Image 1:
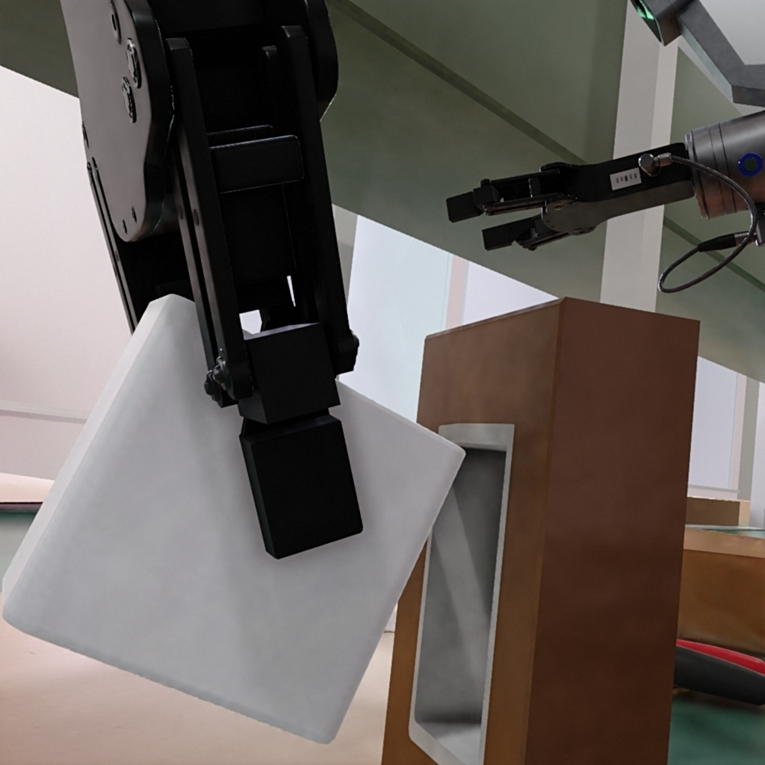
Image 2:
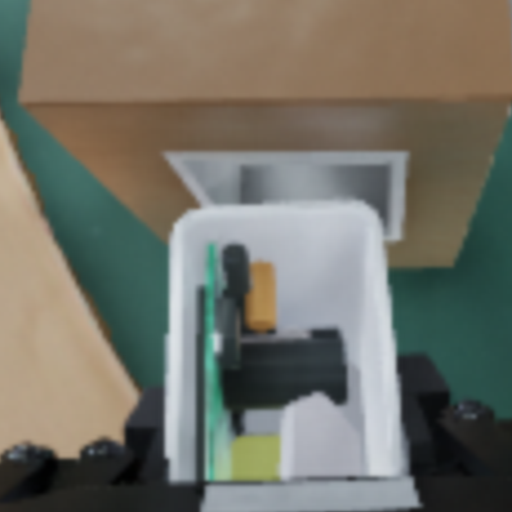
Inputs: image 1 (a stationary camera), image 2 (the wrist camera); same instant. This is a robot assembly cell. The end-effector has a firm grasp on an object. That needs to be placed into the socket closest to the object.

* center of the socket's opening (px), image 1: (457, 591)
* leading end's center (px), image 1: (376, 581)
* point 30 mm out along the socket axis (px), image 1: (304, 581)
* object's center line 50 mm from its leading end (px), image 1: (132, 468)
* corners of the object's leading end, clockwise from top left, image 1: (409, 441), (472, 454), (336, 750), (290, 696)
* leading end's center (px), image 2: (283, 292)
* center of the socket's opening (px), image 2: (301, 205)
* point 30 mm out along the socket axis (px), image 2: (297, 379)
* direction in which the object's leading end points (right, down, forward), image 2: [-0.01, -0.76, 0.65]
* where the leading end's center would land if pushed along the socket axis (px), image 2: (286, 204)
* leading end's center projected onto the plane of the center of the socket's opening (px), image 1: (452, 585)
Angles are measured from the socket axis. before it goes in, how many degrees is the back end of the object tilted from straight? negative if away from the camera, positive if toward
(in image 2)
+19.9°
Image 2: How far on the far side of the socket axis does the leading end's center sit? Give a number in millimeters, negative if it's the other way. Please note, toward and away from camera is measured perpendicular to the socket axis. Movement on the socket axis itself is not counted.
-0.4
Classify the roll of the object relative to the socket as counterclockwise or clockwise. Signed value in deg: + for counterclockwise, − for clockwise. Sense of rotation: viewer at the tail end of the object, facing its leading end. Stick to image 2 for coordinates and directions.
-3.1
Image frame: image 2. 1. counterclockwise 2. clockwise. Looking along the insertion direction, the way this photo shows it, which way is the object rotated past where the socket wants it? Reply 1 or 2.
2
